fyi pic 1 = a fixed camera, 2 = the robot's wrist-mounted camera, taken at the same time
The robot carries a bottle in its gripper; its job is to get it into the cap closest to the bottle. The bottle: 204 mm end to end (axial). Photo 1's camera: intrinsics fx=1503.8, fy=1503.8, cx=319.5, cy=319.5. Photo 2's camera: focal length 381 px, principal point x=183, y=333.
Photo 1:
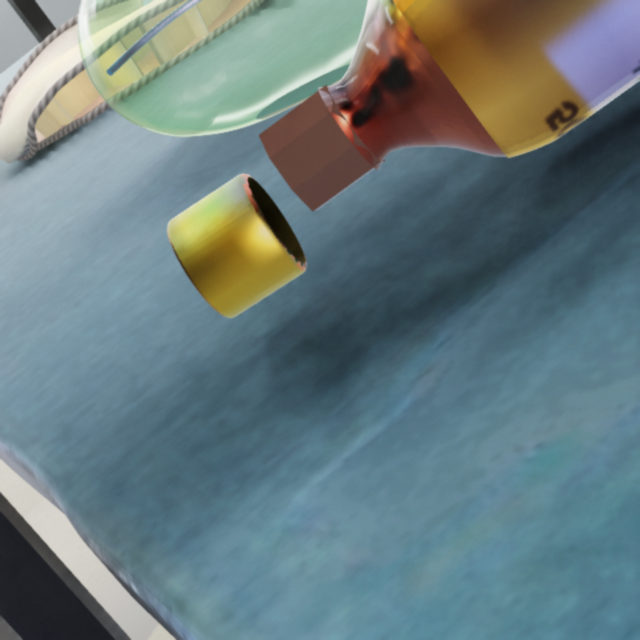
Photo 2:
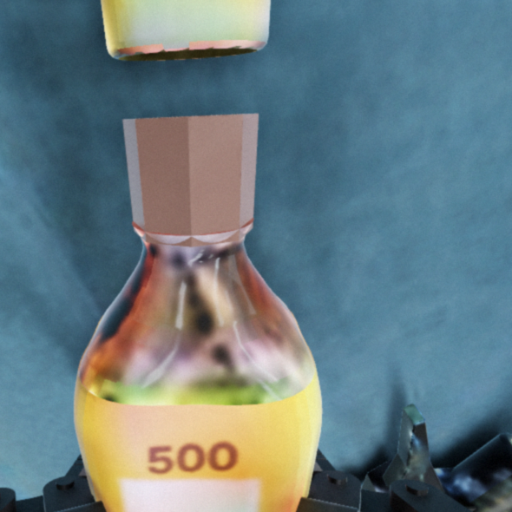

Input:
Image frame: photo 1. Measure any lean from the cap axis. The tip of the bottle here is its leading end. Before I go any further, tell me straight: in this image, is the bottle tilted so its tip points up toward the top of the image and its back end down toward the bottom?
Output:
No

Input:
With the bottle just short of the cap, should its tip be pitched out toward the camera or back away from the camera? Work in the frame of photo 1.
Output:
Out toward the camera

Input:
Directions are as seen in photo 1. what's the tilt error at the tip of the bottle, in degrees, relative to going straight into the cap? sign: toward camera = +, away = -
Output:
-2°

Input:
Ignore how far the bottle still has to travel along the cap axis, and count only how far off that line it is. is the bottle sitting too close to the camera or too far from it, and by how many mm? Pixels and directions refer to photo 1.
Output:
too close to the camera, 2.8 mm

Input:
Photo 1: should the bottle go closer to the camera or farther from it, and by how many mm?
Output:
farther from the camera, 2.8 mm

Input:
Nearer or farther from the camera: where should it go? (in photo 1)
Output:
farther

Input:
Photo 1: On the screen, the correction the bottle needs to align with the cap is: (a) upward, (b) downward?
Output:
(b) downward

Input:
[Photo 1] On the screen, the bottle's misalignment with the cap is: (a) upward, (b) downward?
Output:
(a) upward
